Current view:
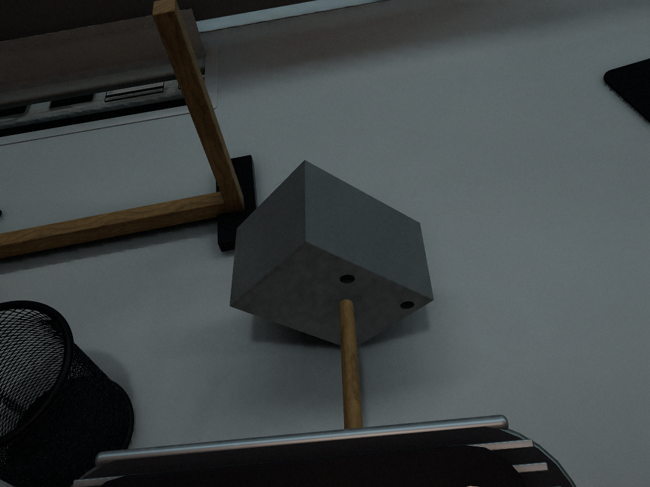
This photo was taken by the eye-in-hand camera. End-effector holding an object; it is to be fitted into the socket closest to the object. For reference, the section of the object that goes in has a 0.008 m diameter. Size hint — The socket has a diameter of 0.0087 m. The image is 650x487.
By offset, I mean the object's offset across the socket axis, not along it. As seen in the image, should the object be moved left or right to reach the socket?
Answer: Right
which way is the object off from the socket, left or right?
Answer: left
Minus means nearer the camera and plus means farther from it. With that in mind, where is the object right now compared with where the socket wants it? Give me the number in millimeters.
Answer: -2.6 mm
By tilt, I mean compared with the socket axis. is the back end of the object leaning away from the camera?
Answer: no
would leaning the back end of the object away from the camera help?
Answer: yes
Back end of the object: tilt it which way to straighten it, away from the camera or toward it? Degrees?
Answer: Away from the camera, 19°
